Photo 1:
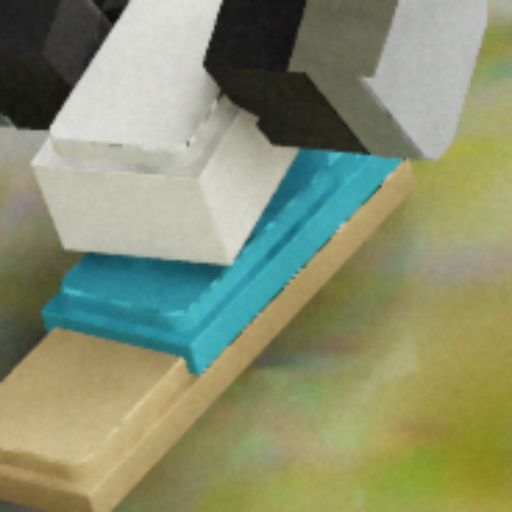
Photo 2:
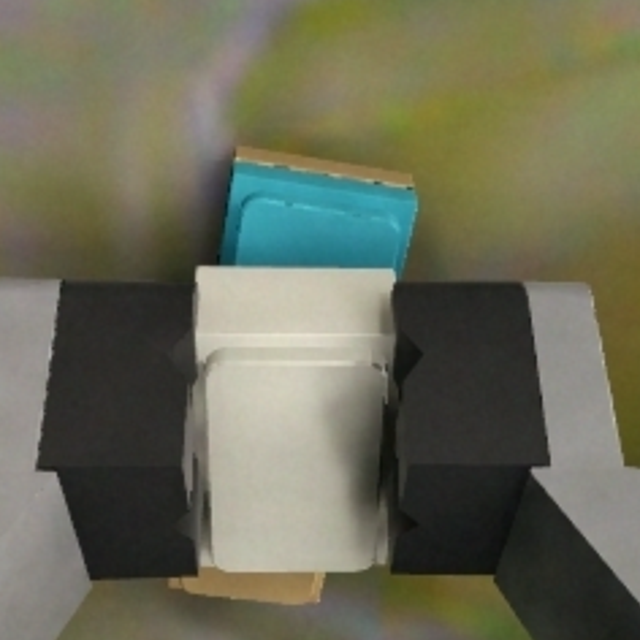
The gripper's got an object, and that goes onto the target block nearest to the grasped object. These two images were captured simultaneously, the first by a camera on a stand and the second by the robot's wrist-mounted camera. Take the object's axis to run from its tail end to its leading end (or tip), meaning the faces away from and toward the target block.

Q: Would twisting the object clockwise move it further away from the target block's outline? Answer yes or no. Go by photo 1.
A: No
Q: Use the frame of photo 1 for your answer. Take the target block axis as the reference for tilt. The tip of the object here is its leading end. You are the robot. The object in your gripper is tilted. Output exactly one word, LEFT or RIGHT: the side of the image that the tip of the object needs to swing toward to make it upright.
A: LEFT
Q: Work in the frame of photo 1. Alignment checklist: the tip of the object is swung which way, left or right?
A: right
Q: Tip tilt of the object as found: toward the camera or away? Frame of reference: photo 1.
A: As found, the tip is tilted 4° away from the camera.
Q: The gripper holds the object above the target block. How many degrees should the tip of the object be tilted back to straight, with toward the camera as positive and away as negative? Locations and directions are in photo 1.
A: +4°
